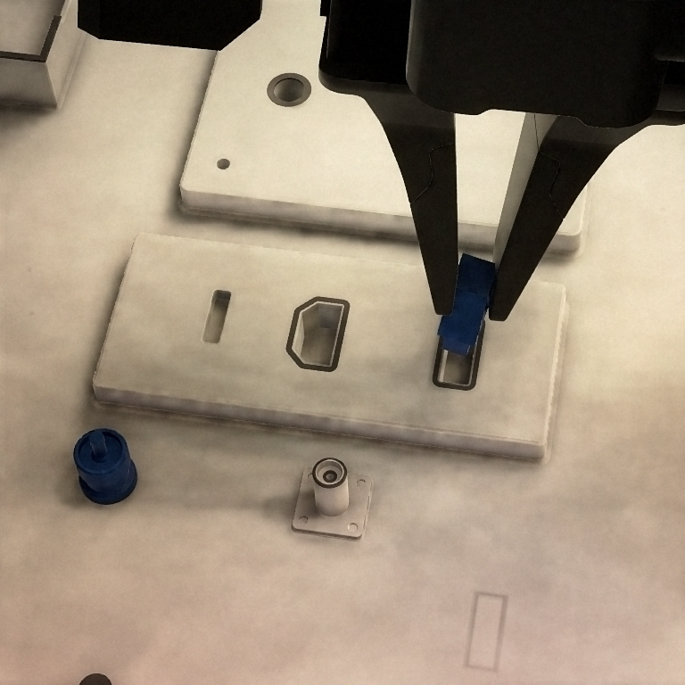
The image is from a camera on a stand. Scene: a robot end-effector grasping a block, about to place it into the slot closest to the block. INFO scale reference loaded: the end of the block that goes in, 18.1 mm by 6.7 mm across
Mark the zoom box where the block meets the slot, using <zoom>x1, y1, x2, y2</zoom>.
<zoom>350, 170, 590, 410</zoom>
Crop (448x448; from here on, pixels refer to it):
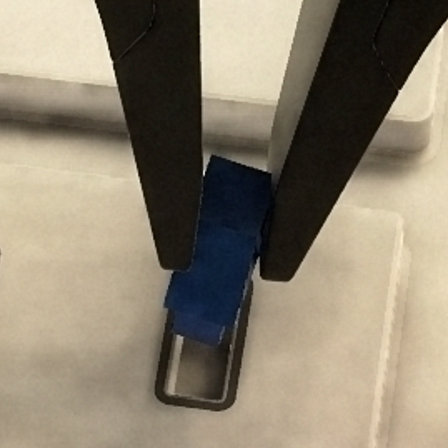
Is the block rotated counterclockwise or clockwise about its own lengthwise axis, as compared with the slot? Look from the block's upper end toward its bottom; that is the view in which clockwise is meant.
Clockwise
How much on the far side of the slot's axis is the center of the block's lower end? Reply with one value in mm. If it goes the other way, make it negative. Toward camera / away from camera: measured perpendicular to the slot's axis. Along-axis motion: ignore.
+2.3
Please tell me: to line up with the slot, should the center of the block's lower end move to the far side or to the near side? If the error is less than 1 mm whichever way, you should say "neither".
Near side
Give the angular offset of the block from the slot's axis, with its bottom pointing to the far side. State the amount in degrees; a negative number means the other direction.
+7
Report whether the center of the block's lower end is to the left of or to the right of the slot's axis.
Right
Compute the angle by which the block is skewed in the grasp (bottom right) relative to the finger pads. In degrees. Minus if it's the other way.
0
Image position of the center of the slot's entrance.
(204, 337)
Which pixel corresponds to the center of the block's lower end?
(214, 283)
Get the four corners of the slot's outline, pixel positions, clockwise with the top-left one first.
(187, 275), (241, 282), (221, 400), (166, 393)
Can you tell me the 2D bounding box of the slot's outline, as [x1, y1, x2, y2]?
[166, 275, 241, 400]
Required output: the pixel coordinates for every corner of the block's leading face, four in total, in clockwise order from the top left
(210, 220), (257, 235), (217, 348), (170, 332)
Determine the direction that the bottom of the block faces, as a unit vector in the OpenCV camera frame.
[-0.04, 0.43, 0.90]
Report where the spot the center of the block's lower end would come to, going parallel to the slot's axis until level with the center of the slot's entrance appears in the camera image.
(212, 323)
